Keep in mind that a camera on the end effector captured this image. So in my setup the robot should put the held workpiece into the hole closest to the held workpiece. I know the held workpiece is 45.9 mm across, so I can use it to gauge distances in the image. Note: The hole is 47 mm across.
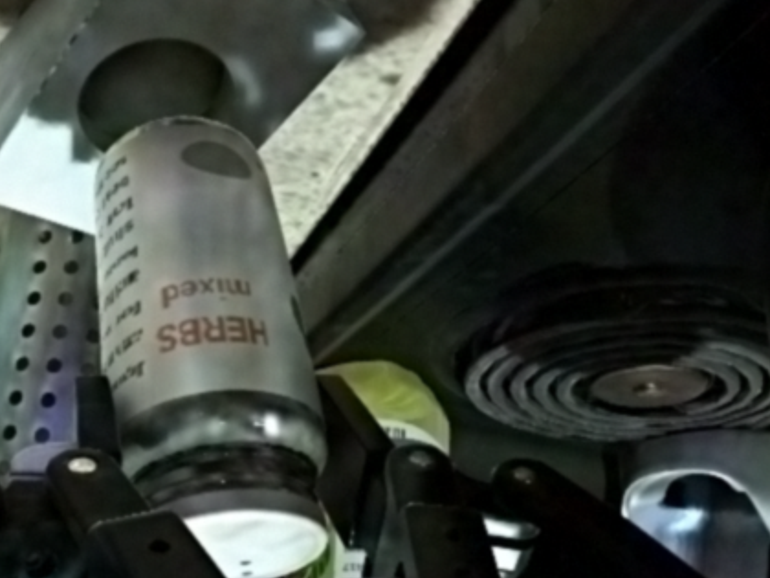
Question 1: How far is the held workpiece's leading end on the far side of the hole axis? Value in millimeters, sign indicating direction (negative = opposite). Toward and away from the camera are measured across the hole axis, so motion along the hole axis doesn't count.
-0.1

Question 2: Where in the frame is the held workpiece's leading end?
(178, 177)

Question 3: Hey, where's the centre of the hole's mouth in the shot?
(157, 104)

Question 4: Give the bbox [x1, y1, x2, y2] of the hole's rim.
[77, 38, 235, 164]

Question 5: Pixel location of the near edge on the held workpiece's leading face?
(160, 115)

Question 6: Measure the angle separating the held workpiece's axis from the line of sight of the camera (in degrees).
42 degrees

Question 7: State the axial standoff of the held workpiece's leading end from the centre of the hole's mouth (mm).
32.7 mm

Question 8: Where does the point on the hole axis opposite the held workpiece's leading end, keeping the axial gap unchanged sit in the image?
(179, 177)

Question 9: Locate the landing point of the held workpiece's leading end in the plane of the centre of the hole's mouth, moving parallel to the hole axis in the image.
(156, 104)
